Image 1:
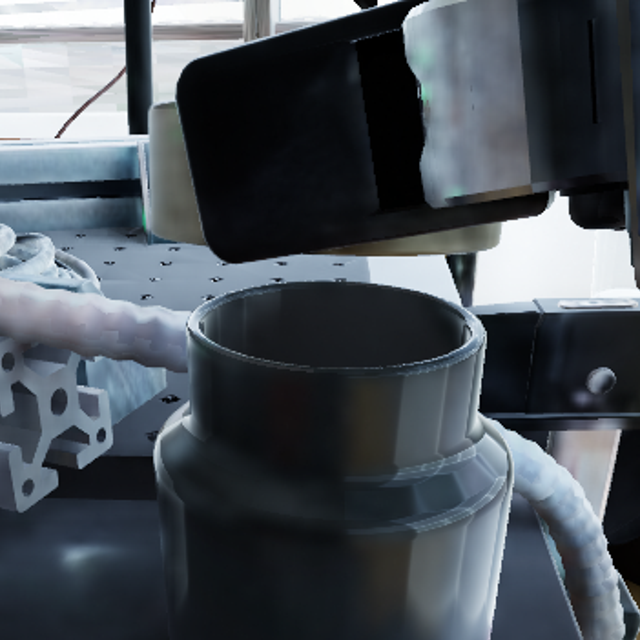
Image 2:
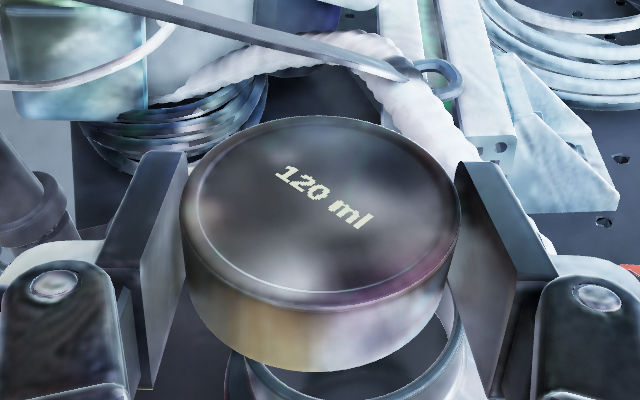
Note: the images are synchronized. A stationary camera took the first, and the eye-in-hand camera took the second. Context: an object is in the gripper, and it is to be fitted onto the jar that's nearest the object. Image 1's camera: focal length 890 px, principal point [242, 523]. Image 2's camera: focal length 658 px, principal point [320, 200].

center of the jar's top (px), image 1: [332, 317]
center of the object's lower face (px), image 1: [321, 237]
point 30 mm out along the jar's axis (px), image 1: [339, 103]
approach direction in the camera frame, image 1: [0.02, 0.86, 0.51]
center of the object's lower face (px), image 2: [317, 261]
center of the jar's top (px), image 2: [350, 305]
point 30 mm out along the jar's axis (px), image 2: [342, 194]
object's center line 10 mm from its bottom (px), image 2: [320, 222]
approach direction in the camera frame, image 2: [0.08, 0.74, 0.67]
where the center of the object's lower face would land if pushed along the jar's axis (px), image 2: [322, 305]
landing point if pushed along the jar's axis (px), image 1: [319, 328]

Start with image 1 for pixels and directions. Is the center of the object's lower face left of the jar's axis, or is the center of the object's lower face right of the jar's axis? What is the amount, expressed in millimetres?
2.0 mm left

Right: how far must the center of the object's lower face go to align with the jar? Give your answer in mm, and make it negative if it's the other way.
2.0

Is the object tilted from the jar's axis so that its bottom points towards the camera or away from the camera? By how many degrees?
8.0 degrees towards

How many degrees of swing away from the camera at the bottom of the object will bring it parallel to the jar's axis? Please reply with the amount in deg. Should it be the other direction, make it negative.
8.0

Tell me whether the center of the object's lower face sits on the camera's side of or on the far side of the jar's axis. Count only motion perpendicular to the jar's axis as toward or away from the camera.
camera's side

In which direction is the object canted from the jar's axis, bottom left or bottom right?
left

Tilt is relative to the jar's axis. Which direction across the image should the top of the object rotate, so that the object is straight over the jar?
Left
